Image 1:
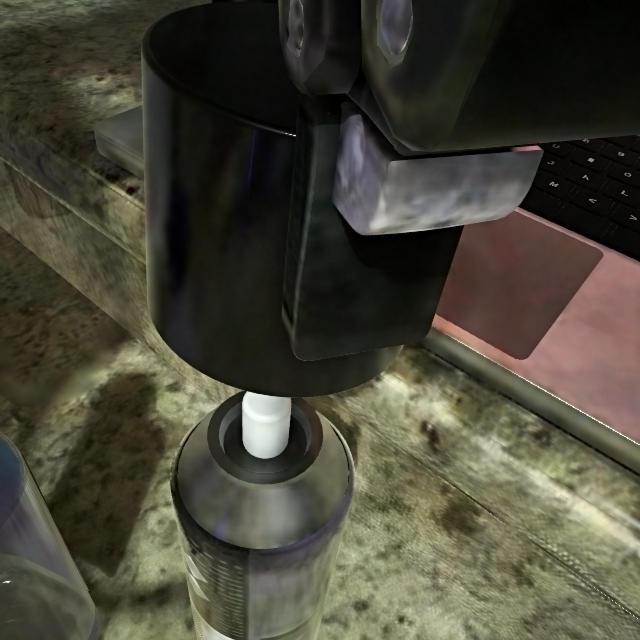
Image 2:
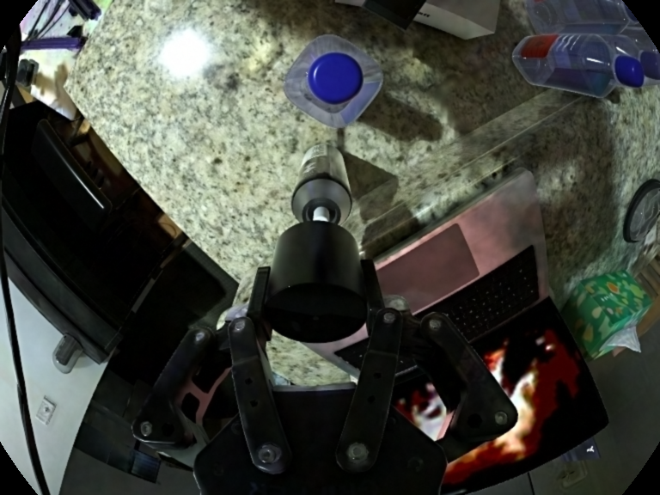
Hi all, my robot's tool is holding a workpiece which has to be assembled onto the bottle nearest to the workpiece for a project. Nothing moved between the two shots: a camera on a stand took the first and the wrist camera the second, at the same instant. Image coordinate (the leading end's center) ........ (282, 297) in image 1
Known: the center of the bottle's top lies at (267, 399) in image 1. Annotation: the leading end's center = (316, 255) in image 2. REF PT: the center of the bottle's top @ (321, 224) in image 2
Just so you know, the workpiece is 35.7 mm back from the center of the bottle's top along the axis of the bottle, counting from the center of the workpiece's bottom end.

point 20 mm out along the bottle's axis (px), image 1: (269, 343)
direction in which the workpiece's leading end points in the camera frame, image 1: [-0.17, 0.73, 0.67]
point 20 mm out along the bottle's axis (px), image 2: (320, 239)

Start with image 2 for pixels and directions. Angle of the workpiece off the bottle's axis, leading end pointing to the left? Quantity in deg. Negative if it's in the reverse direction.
1

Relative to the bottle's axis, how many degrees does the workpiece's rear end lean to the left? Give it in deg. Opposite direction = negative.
-1
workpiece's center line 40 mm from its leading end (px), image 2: (316, 307)

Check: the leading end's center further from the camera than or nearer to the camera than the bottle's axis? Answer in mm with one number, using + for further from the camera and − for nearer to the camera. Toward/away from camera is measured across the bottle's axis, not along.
1.8

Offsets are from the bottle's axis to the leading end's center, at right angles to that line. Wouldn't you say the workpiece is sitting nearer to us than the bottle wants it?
No

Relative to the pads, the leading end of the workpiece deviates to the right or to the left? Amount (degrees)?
right, 1 deg

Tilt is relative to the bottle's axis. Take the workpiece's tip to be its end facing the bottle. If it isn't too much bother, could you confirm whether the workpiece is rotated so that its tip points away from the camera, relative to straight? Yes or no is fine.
No

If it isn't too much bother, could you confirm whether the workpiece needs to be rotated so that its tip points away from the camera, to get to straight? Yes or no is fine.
Yes

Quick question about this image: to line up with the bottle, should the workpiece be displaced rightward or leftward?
It should be displaced rightward.
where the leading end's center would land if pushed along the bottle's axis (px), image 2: (318, 226)
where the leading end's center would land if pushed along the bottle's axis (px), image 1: (275, 405)

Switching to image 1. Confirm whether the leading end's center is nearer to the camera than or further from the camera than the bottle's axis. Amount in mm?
nearer, 1.8 mm

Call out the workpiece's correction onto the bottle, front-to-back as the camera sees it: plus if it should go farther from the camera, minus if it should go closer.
+1.8 mm

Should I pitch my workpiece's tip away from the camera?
Yes.

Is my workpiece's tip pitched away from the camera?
No.
